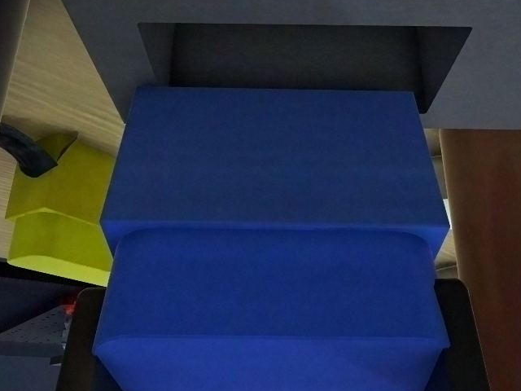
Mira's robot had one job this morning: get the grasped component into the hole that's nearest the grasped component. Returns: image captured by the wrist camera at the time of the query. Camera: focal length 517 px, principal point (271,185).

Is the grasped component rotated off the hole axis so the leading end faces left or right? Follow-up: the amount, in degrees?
1 degree left

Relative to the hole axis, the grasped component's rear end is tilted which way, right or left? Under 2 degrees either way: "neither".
neither

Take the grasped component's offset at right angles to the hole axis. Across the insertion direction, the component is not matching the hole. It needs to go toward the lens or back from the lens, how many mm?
Toward the lens, 19.1 mm.

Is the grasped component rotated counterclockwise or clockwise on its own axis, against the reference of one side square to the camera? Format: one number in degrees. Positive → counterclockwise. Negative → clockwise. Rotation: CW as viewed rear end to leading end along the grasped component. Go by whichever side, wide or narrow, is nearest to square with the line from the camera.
-2

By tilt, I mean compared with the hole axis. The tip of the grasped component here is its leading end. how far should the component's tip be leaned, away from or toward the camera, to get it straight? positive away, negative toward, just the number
-18°

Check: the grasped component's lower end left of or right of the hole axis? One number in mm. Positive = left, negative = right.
6.2

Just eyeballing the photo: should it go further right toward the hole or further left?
It should go further right.

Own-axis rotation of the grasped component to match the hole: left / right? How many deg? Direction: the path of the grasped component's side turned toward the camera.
1 degree left

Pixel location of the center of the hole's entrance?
(300,74)

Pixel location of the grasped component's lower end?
(273,138)

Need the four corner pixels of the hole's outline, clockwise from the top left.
(136,22), (473,26), (425,114), (166,110)

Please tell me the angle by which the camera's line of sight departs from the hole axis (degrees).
55

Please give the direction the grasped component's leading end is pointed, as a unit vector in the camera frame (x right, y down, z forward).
[0.00, -0.75, 0.66]

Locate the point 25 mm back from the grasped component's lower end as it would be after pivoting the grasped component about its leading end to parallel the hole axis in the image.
(272,235)

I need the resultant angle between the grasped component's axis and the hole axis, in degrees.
18

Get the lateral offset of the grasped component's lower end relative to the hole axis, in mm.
20.1
